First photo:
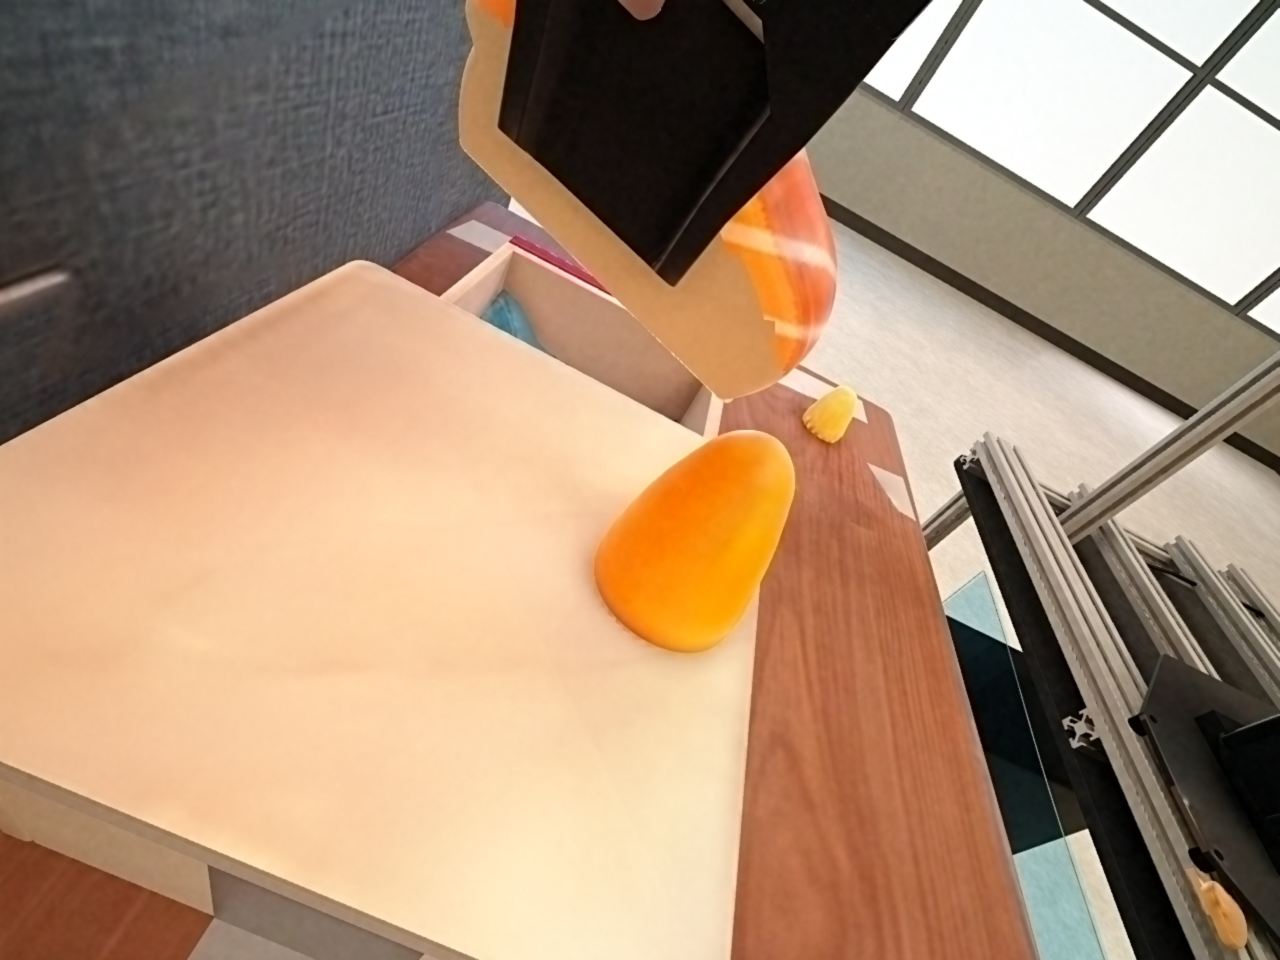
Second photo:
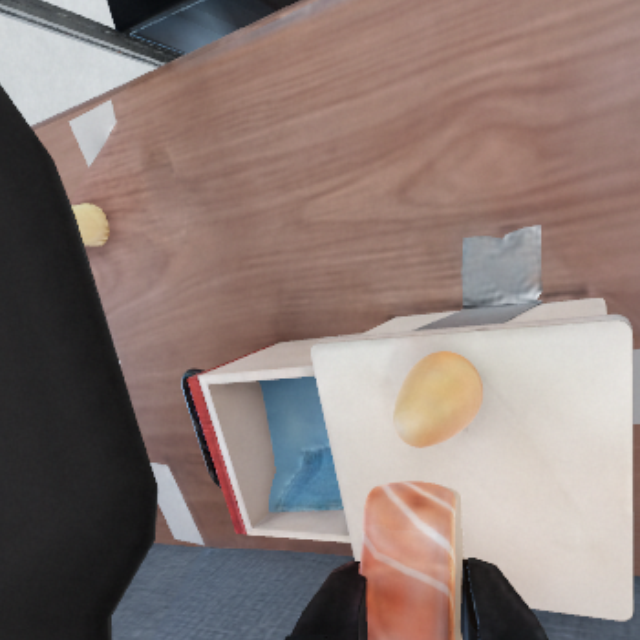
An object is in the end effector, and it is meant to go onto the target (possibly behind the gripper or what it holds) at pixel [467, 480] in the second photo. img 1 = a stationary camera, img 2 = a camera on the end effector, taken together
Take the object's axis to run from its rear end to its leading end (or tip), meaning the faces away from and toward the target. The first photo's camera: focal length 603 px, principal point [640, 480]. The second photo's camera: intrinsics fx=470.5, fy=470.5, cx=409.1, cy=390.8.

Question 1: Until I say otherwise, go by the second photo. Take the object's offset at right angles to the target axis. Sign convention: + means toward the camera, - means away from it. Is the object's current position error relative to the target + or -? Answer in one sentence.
The error is +.

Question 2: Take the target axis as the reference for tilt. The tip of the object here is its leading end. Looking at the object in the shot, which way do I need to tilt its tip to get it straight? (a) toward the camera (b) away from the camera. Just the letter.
a

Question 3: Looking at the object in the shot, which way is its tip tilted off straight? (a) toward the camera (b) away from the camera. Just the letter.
b
